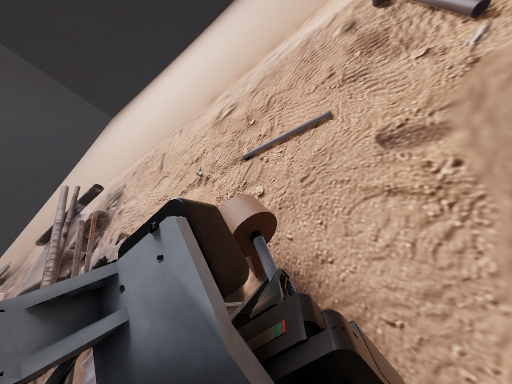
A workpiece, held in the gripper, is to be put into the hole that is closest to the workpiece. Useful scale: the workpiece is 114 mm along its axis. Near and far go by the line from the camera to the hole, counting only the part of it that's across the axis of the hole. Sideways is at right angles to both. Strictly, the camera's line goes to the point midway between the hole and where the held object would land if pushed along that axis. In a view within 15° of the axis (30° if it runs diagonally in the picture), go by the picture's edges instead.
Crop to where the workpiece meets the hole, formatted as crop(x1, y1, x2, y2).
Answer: crop(220, 190, 320, 290)
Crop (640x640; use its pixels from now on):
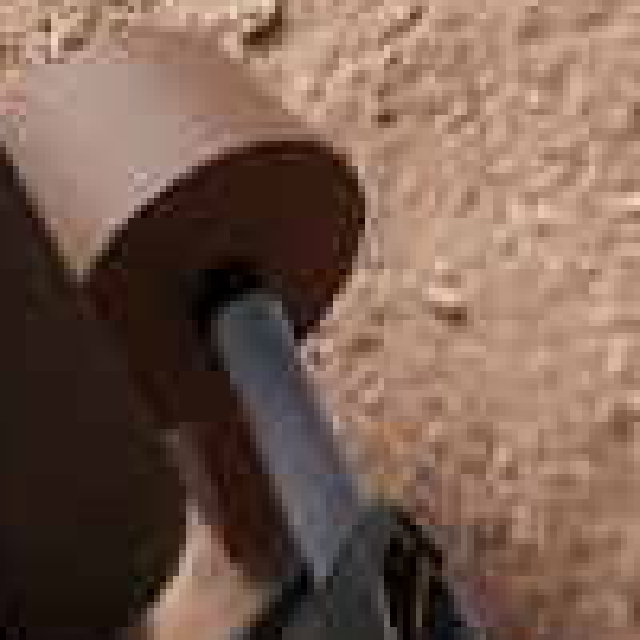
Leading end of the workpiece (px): (245, 317)
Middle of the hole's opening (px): (225, 293)
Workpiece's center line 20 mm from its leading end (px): (289, 421)
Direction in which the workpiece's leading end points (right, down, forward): [-0.35, -0.64, 0.69]
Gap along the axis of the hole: 6 mm
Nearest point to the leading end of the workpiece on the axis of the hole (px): (245, 317)
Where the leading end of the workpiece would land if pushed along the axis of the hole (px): (225, 293)
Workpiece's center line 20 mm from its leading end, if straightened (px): (314, 399)
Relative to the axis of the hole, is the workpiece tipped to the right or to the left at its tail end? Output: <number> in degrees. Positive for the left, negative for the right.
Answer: +15
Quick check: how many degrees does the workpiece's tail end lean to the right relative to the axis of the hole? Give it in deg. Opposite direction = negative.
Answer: -15
